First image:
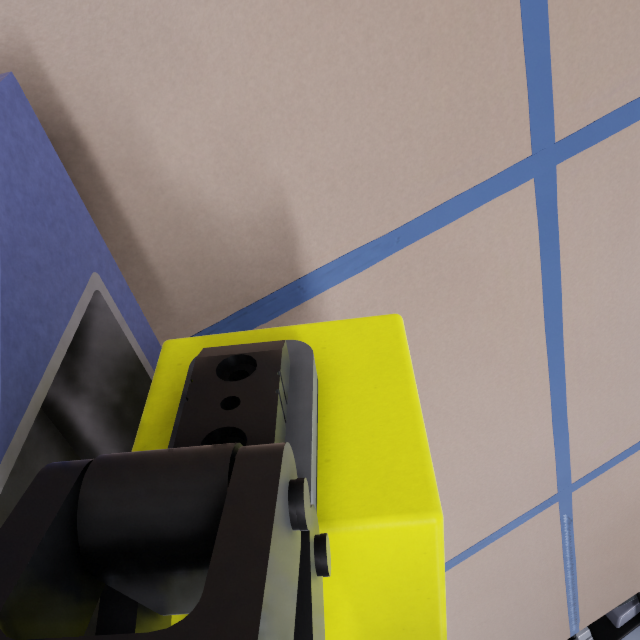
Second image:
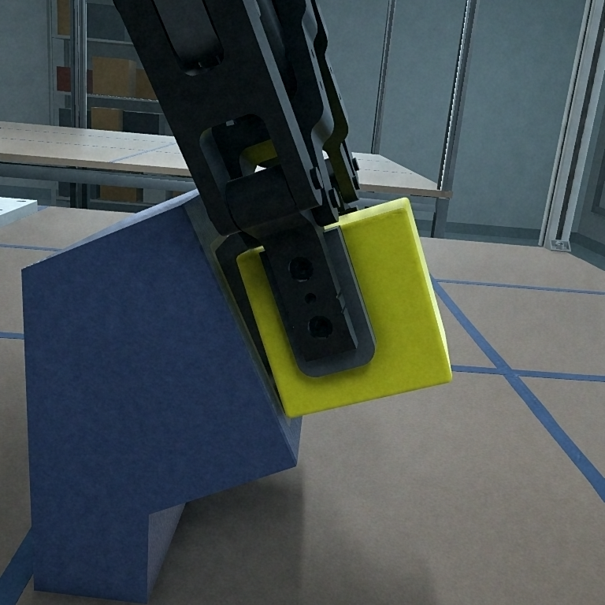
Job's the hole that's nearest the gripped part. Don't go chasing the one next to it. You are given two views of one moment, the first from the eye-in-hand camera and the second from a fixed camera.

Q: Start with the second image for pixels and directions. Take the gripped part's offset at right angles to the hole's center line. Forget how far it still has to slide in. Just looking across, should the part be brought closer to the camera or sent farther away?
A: farther away
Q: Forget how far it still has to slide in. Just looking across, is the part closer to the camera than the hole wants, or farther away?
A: closer
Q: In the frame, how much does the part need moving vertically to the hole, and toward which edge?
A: 4.5 mm, toward the top edge
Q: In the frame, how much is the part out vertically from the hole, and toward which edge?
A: 4.5 mm, toward the bottom edge
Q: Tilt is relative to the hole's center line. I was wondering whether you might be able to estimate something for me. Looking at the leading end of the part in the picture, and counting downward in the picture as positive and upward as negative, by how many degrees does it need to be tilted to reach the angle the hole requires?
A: +5.1°
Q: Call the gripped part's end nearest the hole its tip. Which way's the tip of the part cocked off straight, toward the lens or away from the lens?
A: Away
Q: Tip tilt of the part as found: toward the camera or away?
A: As found, the tip is tilted 4.4° away from the camera.
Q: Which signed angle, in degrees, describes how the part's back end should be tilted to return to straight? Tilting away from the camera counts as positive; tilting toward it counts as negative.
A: +4.4°
